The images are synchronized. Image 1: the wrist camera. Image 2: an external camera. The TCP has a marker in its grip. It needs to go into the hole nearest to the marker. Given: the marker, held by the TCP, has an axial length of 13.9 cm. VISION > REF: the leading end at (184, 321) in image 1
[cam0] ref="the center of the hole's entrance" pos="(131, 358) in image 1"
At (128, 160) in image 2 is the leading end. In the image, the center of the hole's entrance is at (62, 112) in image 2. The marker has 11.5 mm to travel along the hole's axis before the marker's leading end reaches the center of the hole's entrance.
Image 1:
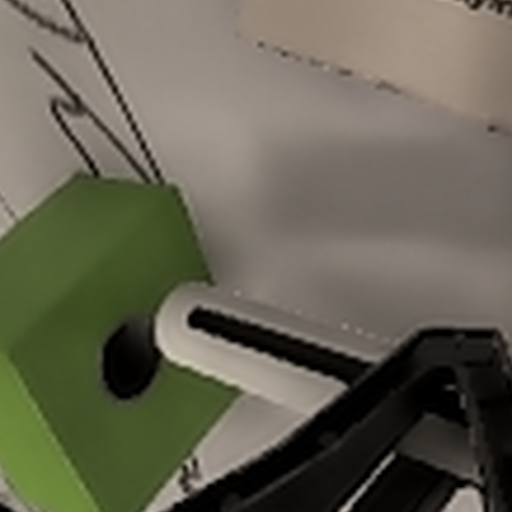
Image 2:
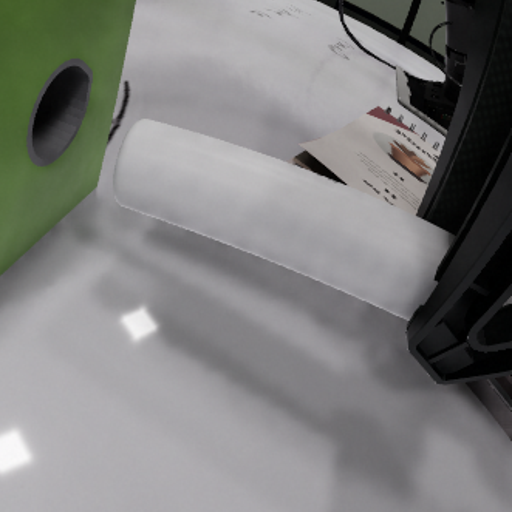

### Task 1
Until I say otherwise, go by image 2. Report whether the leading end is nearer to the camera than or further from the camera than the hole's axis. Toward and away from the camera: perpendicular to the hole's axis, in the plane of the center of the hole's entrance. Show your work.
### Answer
Image 2: leading end at (128, 160), hole at (62, 112)
Image 1: leading end at (184, 321), hole at (131, 358)
Let g be the gap along the axis, d the offset away from image 2's camera, and s the offset downward in image 2
s ≈ 3.4 mm
In image 2 it looks 14.5 mm out along the axis: 0.9 g + 0.43 d - 0.01 s = 14.5
In image 1 it looks -10.3 mm across the axis (down is positive): -0.93 d - 0.36 s = -10.3
Solving: g = 11.5 mm, d = 9.8 mm
So: Further
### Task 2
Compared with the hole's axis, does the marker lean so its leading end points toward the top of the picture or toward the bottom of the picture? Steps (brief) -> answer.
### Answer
Leading end at (128, 160)
50 mm back along its center line: (384, 255)
If it were straight, that would be at (365, 291)
The difference has a component of 40.6 px toward the top of the picture
At about 5.7 px/mm, that's 40.6 / 5.7 = 7.1 mm
Its tail end leans asin(7.1 / 50) = 8° that way, so its leading end points toward the bottom of the picture
So: Down
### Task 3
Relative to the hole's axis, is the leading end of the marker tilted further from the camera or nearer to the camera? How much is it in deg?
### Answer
2 deg further
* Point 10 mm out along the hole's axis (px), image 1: (165, 368)
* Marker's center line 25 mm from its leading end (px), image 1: (271, 351)
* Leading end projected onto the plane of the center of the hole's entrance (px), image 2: (75, 137)
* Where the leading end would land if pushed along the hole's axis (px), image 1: (143, 311)
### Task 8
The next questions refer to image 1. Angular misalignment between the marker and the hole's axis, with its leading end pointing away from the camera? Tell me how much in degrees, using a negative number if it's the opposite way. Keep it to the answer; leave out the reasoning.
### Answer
+7
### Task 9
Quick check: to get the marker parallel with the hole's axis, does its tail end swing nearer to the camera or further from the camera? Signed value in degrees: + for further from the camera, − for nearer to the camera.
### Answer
+7
